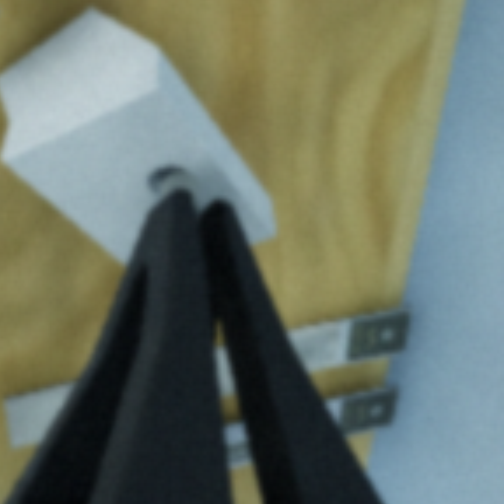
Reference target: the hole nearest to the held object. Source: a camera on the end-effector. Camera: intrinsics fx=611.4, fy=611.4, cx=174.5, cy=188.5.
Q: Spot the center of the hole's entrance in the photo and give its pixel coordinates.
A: (171, 182)
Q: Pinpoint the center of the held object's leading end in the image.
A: (180, 187)
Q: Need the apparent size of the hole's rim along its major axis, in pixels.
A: 47
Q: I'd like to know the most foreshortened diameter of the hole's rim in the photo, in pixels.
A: 31
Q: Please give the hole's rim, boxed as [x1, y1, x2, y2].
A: [147, 166, 194, 197]
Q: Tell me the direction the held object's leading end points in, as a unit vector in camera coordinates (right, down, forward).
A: [-0.13, -0.57, 0.81]
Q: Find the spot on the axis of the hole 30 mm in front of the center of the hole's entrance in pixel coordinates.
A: (170, 299)
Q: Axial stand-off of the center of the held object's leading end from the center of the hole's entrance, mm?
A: 1.7 mm
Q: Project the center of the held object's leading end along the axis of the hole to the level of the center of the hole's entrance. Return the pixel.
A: (180, 181)
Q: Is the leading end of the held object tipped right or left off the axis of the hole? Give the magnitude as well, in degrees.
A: Unclear from this view: somewhere between 27° left and 1° right. I'd look again from closer, or from another side.
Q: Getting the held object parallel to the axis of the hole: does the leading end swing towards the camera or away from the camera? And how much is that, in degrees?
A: Hard to tell from this view: probably between 27° towards and 1° away. A closer look or another angle would help.
